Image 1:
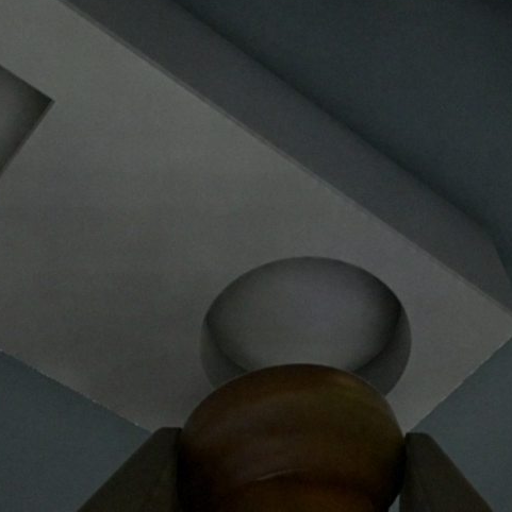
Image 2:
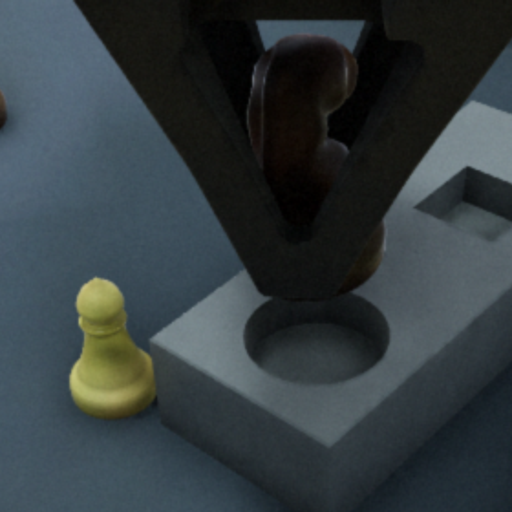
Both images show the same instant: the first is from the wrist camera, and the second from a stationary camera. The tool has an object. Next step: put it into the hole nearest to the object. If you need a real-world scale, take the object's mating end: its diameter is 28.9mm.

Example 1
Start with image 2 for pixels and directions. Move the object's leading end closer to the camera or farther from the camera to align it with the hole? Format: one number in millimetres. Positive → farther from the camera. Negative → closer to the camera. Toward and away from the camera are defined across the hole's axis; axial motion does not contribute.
-3
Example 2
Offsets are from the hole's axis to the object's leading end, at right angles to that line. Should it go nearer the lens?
Yes
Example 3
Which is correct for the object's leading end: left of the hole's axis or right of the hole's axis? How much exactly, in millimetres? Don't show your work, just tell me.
0 mm
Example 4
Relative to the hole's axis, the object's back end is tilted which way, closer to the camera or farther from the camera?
Closer
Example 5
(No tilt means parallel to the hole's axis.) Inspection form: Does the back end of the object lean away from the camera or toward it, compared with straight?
The back end leans 4.6° toward the camera.
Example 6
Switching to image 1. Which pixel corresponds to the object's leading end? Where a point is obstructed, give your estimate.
(288, 439)
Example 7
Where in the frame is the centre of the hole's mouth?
(305, 346)
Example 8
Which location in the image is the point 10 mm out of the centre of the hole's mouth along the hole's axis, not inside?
(308, 391)
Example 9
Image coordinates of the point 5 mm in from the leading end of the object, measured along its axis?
(292, 471)
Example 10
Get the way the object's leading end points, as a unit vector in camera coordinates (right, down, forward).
[-0.12, -0.55, 0.83]
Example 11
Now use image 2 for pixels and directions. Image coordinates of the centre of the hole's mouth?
(316, 334)
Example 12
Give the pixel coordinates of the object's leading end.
(315, 255)
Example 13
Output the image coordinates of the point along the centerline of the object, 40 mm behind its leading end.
(289, 87)
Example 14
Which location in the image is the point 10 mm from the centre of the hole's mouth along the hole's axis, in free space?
(316, 298)
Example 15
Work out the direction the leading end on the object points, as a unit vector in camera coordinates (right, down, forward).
[0.22, 0.62, 0.75]
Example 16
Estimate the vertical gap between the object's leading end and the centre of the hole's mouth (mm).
19 mm
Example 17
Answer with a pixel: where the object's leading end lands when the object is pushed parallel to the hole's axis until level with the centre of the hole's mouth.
(315, 325)
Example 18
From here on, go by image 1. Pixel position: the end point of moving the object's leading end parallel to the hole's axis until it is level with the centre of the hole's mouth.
(286, 347)
